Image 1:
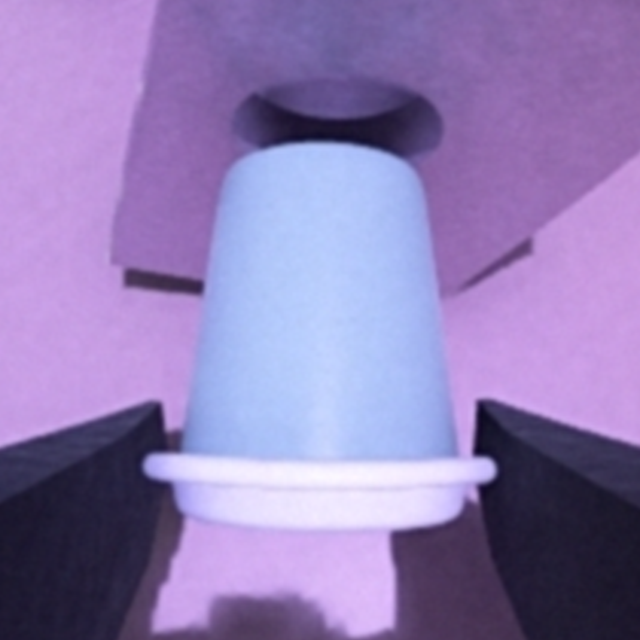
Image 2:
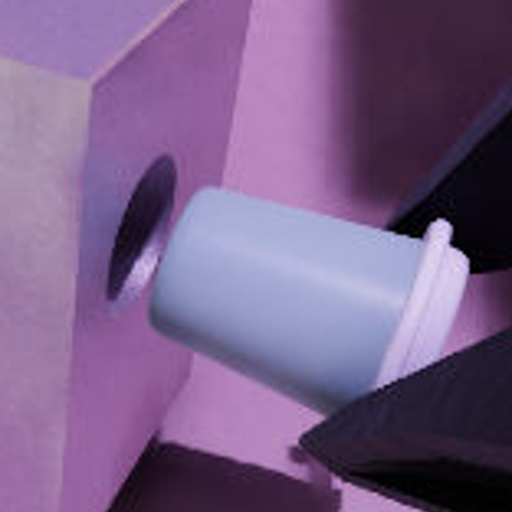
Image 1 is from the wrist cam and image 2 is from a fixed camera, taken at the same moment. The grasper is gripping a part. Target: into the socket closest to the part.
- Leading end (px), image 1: (322, 178)
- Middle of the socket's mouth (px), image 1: (337, 134)
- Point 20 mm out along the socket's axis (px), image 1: (334, 281)
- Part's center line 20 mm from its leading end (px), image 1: (320, 336)
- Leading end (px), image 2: (174, 256)
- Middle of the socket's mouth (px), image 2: (142, 236)
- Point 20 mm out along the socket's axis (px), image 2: (260, 274)
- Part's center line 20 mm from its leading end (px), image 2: (294, 301)
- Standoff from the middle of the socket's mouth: 6 mm
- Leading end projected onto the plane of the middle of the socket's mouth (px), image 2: (138, 244)
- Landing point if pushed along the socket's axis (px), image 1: (323, 135)
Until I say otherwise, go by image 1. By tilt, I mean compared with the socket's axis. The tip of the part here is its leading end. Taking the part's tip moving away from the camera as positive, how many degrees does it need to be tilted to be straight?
5°
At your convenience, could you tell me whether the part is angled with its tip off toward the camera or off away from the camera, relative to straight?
Toward
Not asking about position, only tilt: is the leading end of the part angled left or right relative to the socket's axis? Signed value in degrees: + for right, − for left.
-1
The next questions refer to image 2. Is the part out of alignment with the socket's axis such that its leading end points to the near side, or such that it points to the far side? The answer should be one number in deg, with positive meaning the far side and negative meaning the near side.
-5
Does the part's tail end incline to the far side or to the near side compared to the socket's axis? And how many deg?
Far side, 5 degrees
